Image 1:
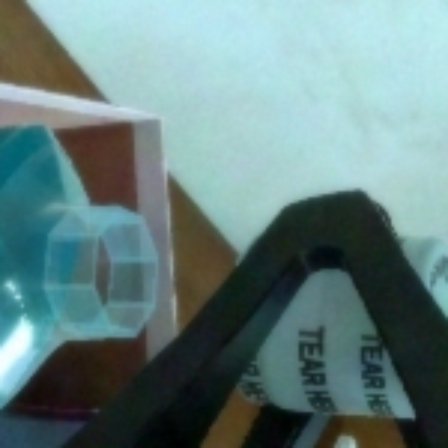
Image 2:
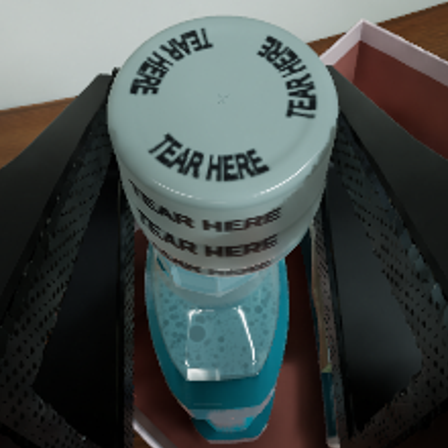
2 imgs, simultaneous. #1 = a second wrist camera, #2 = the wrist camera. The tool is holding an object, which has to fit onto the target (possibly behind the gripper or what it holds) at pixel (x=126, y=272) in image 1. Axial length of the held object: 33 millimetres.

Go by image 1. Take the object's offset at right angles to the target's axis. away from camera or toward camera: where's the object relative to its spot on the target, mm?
toward camera, 1 mm

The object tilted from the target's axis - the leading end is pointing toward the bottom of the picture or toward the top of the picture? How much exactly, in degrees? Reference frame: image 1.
Up, 5°

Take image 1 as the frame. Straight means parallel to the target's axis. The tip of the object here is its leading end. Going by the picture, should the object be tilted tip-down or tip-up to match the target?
tip-down

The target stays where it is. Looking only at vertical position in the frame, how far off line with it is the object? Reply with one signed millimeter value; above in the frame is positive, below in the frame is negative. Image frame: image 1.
-8 mm

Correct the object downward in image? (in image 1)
No

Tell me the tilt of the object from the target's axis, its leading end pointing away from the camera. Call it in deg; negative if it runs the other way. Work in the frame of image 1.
3

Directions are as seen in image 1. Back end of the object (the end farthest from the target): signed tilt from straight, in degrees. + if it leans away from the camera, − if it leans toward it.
-3°
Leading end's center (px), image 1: [261, 315]
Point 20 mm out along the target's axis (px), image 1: [219, 271]
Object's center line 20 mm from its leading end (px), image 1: [367, 323]
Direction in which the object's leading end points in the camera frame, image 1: [-0.90, 0.05, 0.43]
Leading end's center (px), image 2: [225, 195]
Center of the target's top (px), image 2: [209, 228]
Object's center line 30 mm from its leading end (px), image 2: [222, 107]
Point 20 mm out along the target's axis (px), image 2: [204, 185]
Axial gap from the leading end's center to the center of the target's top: 0.028 m
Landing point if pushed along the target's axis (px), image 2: [229, 256]
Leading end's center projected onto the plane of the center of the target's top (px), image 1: [124, 315]

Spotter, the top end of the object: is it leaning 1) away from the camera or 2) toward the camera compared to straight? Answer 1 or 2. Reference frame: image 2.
2

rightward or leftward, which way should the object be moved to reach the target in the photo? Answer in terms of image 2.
leftward

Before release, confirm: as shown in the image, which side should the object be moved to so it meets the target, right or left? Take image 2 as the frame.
Left
